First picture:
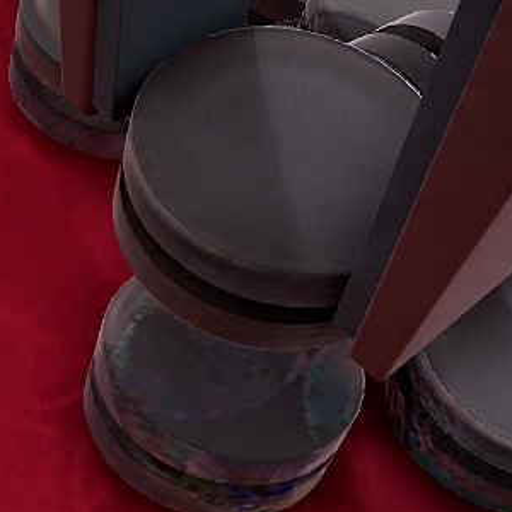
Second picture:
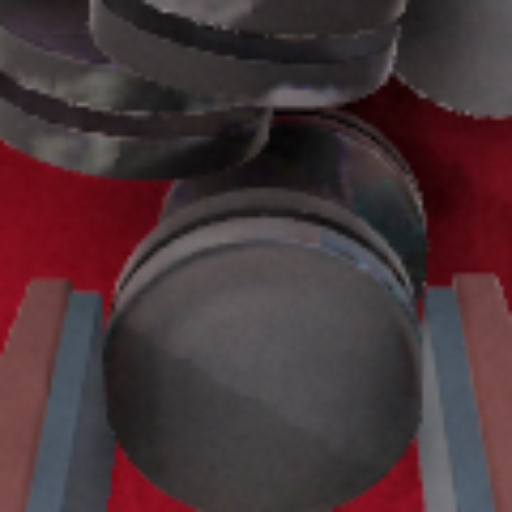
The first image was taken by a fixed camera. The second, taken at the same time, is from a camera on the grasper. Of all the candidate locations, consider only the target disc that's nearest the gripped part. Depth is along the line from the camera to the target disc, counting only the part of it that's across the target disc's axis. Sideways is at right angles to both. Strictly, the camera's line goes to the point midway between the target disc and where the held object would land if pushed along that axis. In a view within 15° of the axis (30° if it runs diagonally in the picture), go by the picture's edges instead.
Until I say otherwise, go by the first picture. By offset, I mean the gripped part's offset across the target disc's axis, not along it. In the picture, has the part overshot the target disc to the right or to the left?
It has overshot to the left.
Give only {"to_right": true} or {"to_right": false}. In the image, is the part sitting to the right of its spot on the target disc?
{"to_right": false}
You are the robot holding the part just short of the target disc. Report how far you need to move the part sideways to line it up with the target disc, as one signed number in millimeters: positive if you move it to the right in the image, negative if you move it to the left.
+2.6 mm
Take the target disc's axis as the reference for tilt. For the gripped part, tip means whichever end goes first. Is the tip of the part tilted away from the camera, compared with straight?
Yes
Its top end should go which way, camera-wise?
Away from the camera.
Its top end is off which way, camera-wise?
Toward the camera.
